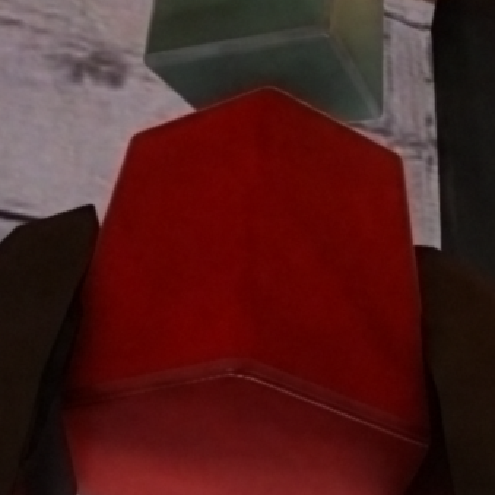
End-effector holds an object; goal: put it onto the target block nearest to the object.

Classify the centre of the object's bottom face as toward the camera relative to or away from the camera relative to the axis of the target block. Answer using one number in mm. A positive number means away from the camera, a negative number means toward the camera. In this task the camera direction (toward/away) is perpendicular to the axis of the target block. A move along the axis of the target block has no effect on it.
2
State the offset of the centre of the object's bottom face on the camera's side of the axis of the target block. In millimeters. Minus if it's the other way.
-2
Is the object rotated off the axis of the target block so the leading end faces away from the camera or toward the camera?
Away
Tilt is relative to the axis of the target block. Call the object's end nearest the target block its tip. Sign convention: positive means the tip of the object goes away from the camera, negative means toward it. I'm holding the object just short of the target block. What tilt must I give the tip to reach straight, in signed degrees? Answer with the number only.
-24
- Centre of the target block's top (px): [268, 95]
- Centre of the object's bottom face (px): [261, 196]
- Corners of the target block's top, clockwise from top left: [137, 66], [333, 31], [385, 122], [222, 141]
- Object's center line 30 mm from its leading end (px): [250, 389]
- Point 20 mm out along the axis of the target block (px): [261, 219]
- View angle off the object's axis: 47 degrees
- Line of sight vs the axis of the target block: 63 degrees
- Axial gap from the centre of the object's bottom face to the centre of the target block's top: 16 mm
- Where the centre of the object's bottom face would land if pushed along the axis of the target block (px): [267, 100]
